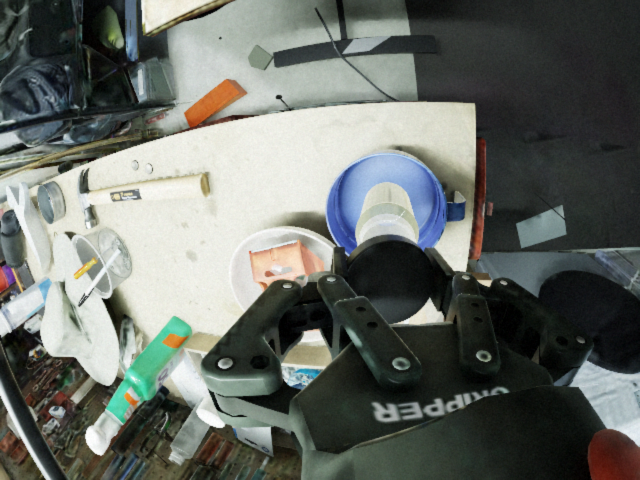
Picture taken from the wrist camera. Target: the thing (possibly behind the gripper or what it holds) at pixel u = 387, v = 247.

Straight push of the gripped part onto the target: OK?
No. Swing the gripped part's rear end 11 degrees left and 6 degrees away from the camera, pivoting on its leading end. Then push it straight on.
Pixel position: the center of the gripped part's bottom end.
[386, 277]
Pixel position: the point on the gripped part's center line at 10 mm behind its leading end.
[389, 285]
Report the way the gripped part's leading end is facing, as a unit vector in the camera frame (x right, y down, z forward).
[0.04, -0.31, 0.95]
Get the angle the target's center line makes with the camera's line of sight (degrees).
25
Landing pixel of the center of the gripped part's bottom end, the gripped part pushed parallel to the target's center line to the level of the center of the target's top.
[387, 248]
